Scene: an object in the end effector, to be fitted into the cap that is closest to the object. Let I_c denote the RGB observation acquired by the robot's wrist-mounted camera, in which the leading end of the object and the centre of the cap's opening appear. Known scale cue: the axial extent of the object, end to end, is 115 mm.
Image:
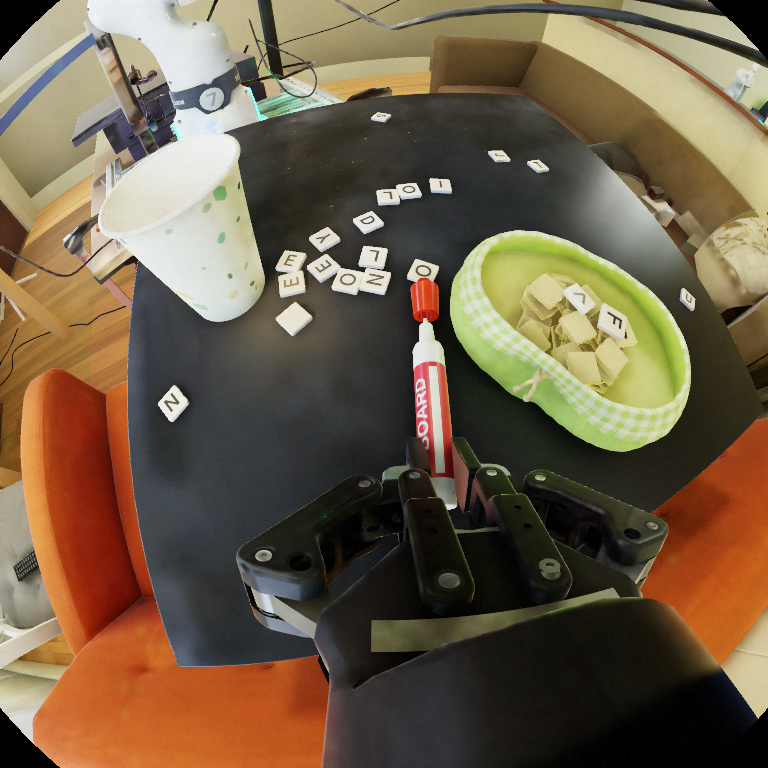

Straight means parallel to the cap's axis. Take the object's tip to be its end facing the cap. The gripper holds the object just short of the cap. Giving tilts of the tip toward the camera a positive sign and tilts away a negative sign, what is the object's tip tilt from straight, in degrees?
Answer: -10°

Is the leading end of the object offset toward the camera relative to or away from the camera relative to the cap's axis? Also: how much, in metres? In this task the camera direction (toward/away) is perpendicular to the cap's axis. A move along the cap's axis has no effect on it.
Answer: toward, 0.0045 m

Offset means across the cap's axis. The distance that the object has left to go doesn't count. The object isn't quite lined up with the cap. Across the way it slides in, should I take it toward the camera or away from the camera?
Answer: away

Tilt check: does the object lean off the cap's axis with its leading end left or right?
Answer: left

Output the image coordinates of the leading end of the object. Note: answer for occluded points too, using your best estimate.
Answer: (425, 318)

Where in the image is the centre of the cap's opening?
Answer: (426, 316)

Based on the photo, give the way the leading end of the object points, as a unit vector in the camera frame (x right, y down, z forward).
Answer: [0.00, -0.86, 0.51]

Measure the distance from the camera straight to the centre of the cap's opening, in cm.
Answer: 22.4 cm

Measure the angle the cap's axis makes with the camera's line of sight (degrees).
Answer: 58 deg

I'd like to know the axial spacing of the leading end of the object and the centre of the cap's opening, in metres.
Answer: 0.0046 m

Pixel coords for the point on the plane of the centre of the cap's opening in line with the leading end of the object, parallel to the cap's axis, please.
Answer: (424, 312)

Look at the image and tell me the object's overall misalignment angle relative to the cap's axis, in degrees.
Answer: 10 deg

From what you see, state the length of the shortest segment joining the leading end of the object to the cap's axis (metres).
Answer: 0.0045 m
